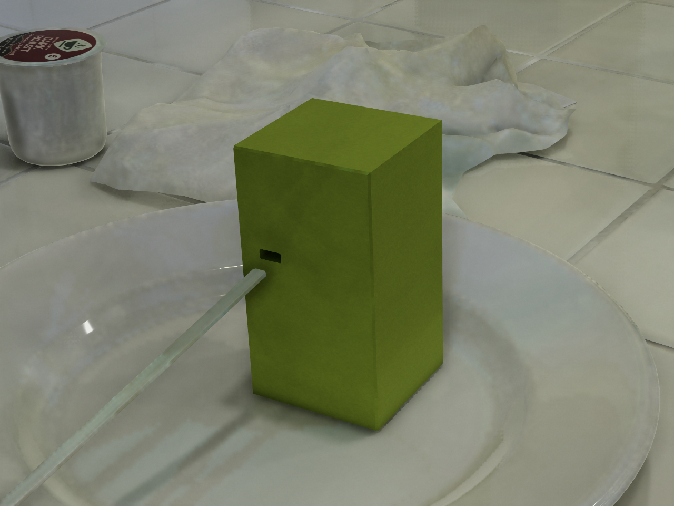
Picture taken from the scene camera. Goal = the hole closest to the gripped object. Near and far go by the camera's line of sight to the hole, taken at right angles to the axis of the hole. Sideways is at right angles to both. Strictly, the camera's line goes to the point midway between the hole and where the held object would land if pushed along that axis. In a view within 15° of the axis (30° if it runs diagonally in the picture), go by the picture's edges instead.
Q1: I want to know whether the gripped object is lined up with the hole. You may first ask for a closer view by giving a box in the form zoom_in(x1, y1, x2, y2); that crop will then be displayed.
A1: zoom_in(180, 230, 290, 340)
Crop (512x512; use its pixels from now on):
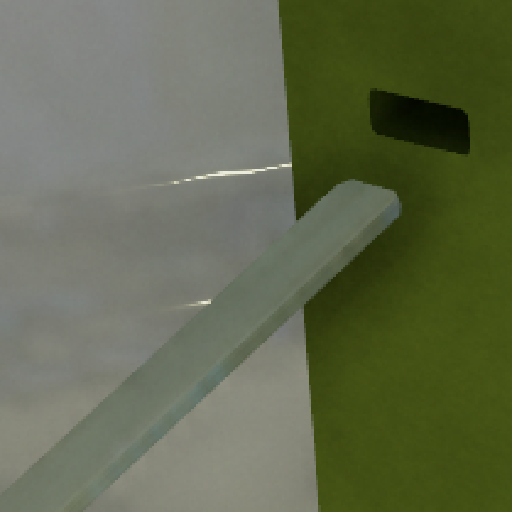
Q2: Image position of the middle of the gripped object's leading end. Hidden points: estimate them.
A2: (375, 193)
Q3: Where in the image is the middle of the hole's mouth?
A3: (419, 122)
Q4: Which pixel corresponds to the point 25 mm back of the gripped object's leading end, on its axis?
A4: (88, 455)
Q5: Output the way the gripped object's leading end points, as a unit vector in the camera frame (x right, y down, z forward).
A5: [0.61, -0.57, 0.55]
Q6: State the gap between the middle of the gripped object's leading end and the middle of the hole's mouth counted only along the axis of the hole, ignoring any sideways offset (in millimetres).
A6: 4.0 mm
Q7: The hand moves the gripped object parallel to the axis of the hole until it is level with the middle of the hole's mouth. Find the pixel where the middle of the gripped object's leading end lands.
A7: (413, 164)
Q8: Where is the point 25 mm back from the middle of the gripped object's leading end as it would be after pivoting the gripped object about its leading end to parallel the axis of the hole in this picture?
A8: (122, 384)
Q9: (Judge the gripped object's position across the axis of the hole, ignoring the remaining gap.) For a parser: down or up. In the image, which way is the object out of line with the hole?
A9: down
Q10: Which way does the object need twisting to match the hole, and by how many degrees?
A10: Clockwise, 6°
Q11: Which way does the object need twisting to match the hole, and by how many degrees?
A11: Clockwise, 6°
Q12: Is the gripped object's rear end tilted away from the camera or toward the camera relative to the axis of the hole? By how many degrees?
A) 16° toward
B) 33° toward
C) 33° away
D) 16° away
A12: D
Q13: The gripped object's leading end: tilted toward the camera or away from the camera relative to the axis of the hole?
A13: toward
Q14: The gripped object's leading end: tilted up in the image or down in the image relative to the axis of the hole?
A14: up
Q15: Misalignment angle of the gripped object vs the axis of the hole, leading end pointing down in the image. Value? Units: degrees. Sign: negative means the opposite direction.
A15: -5
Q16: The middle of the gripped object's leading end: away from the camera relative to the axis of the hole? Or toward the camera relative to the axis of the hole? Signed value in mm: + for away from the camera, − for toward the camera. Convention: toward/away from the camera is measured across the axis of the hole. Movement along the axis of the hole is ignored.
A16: 2.4
